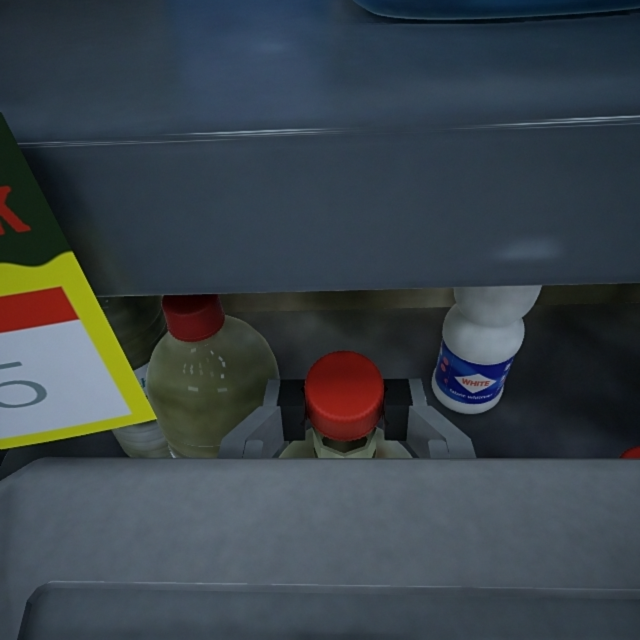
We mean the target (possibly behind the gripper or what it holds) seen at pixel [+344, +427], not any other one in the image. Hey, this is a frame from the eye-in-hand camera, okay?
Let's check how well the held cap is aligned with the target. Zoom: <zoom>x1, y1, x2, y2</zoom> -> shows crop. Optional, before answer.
<zoom>240, 310, 410, 480</zoom>
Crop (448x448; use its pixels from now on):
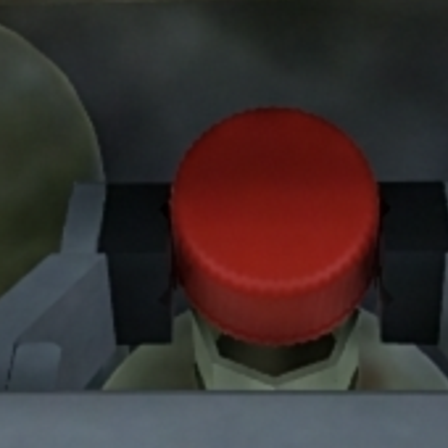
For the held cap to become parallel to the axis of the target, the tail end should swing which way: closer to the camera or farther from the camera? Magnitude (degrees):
13.1 degrees farther
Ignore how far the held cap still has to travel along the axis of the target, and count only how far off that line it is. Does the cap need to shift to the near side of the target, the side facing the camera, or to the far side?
near
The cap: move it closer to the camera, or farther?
Closer
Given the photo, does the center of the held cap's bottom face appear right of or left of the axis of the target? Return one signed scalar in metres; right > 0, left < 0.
0.000
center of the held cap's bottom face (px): (274, 247)
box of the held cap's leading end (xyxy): [172, 155, 377, 346]
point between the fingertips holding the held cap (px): (274, 208)
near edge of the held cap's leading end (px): (276, 347)
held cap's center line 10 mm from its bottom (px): (274, 220)
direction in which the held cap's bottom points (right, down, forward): [0.05, 0.54, 0.84]
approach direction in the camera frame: [0.05, 0.71, 0.70]
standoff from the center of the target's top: 0.007 m
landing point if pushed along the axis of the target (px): (275, 273)
